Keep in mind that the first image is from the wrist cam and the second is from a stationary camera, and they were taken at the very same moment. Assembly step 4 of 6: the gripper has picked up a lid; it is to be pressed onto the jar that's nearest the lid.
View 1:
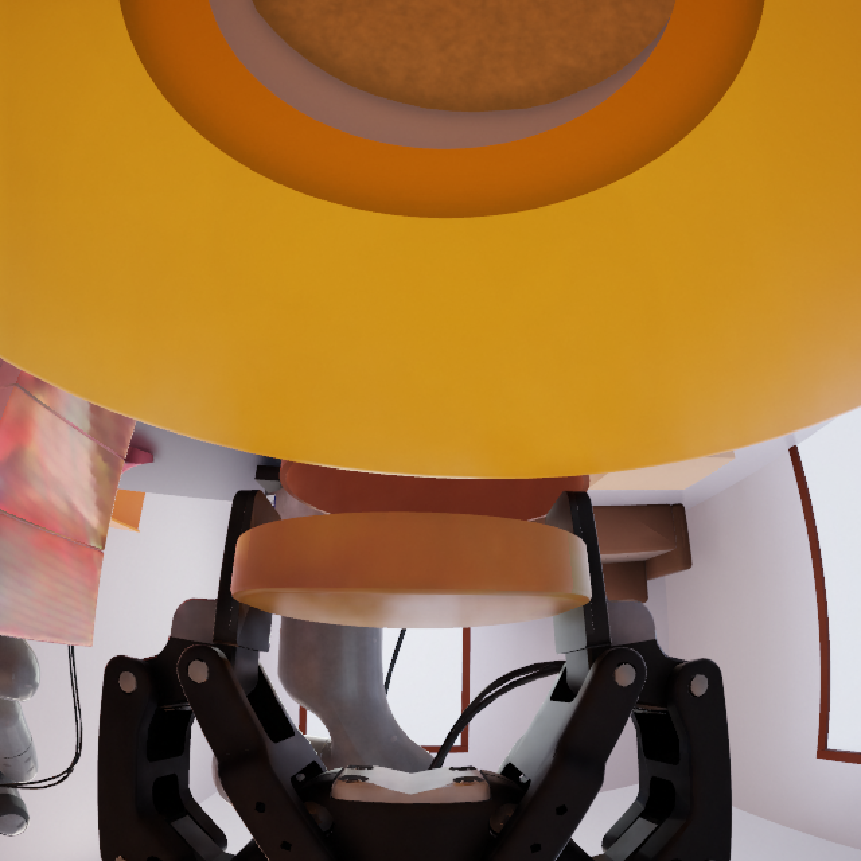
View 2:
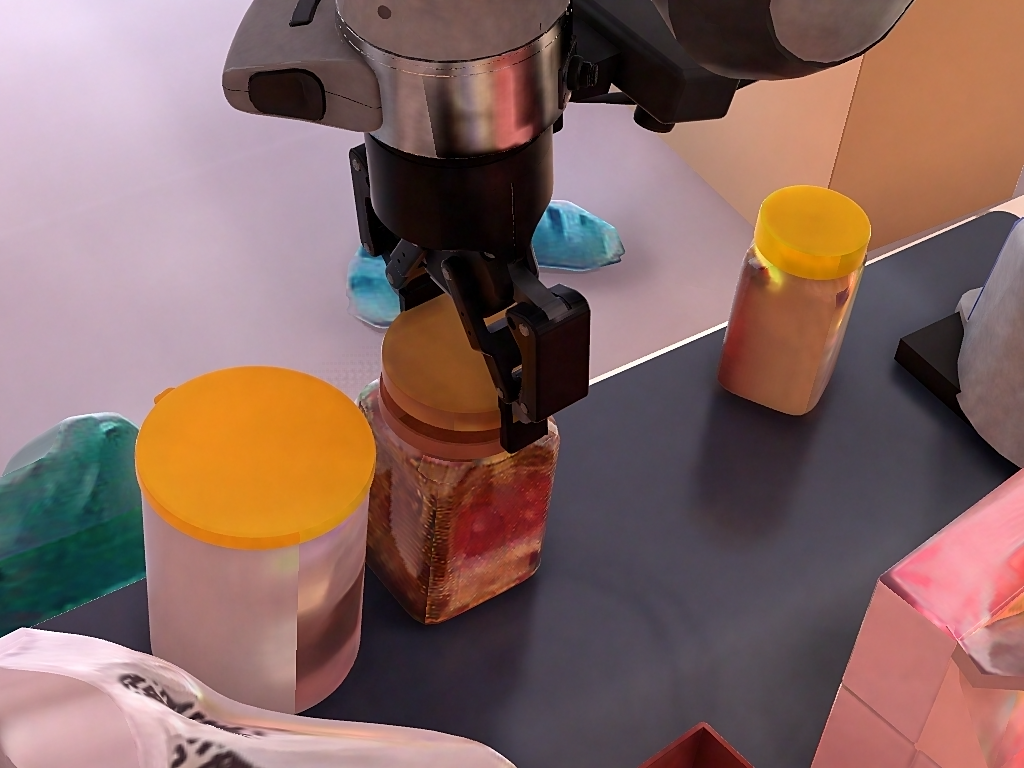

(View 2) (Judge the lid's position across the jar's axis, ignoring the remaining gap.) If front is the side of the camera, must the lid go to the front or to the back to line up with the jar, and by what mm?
To the back, 4 mm.
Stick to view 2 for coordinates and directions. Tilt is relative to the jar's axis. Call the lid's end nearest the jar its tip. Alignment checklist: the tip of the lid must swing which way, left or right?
left
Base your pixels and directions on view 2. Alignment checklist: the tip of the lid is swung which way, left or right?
right
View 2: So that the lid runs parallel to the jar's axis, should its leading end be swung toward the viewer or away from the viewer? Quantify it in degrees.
Toward, 2 degrees
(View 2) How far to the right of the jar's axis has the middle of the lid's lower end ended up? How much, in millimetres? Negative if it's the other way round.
3
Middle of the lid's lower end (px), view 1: x=411, y=568
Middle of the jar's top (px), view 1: x=434, y=498
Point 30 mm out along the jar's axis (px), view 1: x=431, y=623
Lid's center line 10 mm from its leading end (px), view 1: x=411, y=611
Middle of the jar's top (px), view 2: x=460, y=387
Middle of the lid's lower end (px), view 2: x=469, y=366
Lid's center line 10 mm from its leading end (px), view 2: x=469, y=350
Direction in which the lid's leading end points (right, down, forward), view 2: [-0.01, 0.69, 0.72]
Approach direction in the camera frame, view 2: [-0.09, 0.71, 0.70]
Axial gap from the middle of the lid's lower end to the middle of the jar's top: 17 mm
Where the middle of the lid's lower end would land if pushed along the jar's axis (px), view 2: x=466, y=393
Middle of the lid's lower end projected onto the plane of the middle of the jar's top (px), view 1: x=413, y=497
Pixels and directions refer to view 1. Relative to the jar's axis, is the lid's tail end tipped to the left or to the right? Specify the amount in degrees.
Right, 1 degree
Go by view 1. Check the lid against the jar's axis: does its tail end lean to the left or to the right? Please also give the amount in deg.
Right, 1 degree
